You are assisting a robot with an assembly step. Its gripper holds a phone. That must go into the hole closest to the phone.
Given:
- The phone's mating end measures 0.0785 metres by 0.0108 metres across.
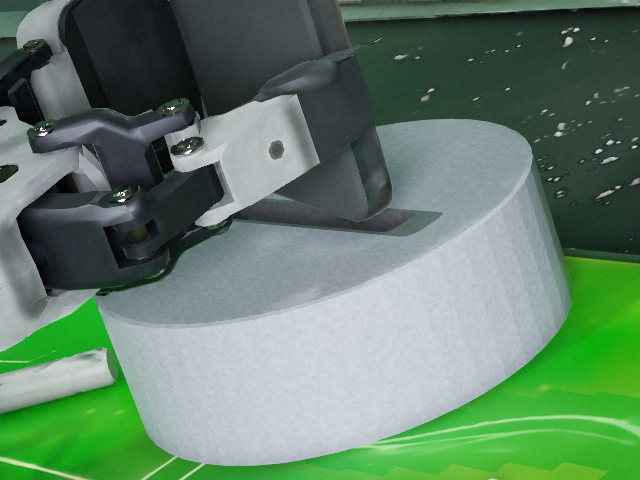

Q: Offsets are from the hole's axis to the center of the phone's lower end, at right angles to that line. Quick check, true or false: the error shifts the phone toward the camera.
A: True
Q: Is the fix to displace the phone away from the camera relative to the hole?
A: Yes
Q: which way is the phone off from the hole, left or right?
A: right
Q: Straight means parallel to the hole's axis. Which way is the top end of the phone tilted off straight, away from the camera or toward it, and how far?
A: Toward the camera, 3 degrees
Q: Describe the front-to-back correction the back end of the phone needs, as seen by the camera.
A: Leaning away from the camera
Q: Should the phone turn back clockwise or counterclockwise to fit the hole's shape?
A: counterclockwise
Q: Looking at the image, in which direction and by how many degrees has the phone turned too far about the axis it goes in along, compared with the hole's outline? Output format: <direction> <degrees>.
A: clockwise 10
